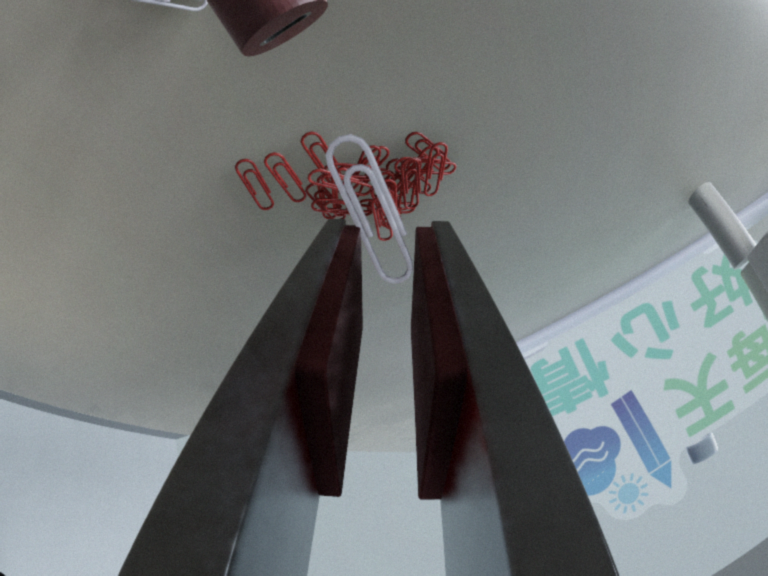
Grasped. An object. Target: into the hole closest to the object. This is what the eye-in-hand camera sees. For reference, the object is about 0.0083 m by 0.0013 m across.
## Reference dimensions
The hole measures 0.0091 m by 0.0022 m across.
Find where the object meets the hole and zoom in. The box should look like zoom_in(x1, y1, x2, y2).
zoom_in(110, 0, 540, 430)
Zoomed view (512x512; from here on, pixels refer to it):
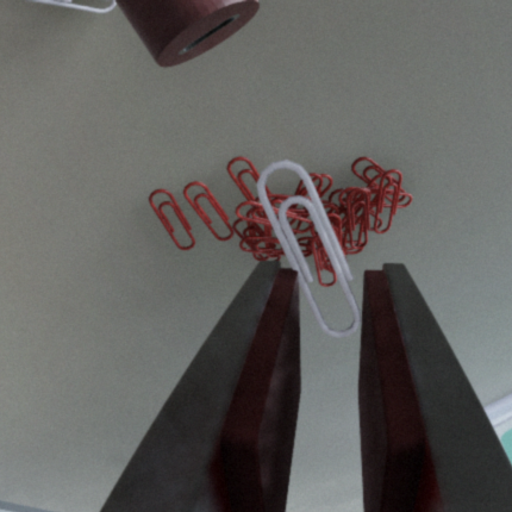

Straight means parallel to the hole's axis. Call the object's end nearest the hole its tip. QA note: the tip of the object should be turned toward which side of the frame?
Left

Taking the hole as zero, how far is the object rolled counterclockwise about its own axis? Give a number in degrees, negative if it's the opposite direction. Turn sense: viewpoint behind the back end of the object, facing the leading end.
0

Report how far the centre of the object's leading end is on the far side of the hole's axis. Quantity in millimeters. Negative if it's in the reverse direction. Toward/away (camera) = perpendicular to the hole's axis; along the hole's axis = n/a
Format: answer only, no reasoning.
-3.1

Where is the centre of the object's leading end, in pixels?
(272, 162)

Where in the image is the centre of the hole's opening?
(208, 34)

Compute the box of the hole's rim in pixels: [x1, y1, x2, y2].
[183, 17, 234, 51]

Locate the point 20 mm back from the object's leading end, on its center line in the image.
(326, 280)

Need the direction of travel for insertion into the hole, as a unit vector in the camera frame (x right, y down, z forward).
[-0.50, -0.76, -0.41]

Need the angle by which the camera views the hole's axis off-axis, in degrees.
74

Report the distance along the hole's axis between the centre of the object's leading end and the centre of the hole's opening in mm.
22.5 mm

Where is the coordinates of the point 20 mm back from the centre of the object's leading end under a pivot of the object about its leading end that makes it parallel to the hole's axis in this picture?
(341, 273)

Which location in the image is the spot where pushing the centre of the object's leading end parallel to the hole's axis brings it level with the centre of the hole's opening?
(192, 37)
